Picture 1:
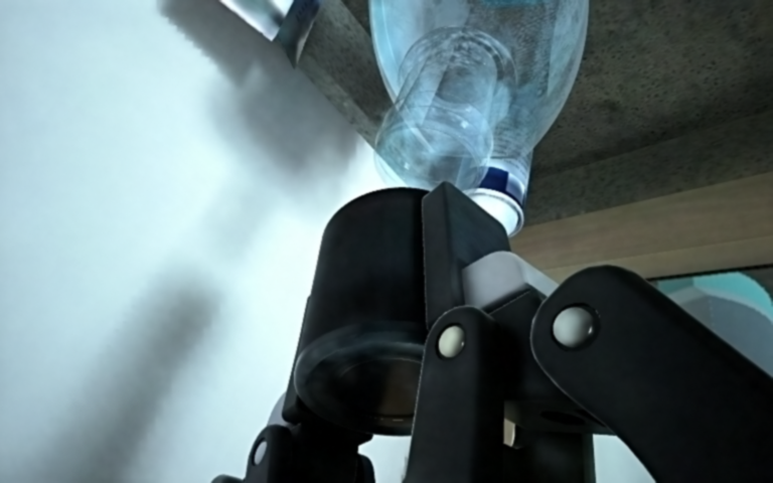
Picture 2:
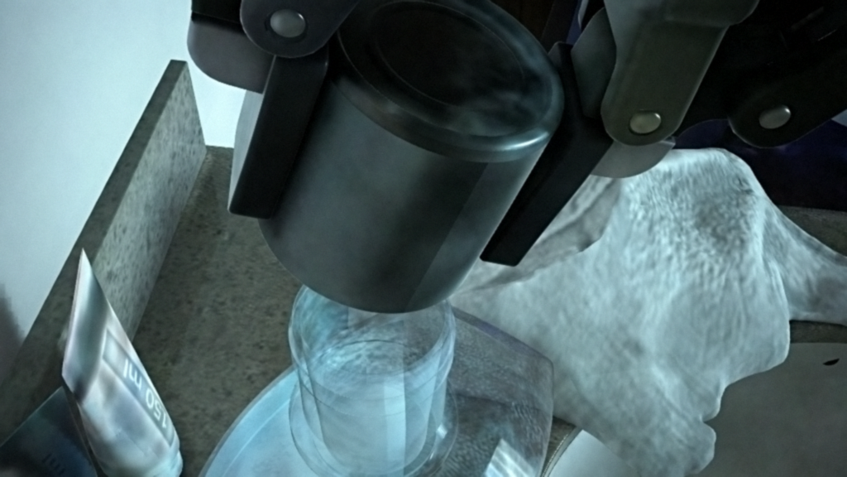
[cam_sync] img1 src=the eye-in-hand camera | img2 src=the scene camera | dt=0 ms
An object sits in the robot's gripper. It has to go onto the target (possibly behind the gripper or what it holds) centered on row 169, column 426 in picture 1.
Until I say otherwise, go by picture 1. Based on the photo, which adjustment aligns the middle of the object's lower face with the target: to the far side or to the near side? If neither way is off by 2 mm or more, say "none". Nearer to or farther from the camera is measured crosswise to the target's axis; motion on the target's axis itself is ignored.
none

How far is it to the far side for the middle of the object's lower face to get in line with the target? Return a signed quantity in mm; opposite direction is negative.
-0.8

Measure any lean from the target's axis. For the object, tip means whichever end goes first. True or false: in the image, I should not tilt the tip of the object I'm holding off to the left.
True

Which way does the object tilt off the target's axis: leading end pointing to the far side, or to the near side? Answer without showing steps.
far side
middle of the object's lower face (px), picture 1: (400, 249)
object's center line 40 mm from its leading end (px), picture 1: (393, 384)
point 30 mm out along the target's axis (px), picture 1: (399, 247)
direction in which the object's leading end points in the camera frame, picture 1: [0.06, -0.67, 0.74]
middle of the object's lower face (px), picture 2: (367, 220)
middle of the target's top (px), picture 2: (372, 311)
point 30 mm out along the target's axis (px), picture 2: (370, 217)
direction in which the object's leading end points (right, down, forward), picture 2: [-0.35, 0.60, 0.72]
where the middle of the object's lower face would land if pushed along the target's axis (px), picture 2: (369, 314)
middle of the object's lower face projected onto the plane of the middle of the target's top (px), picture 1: (426, 172)

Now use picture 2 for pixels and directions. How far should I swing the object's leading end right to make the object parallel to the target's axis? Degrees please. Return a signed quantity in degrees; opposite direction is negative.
18

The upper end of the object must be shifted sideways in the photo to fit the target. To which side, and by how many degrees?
Left, 18°

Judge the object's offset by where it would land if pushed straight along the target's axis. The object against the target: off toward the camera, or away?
toward the camera

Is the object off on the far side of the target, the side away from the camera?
No
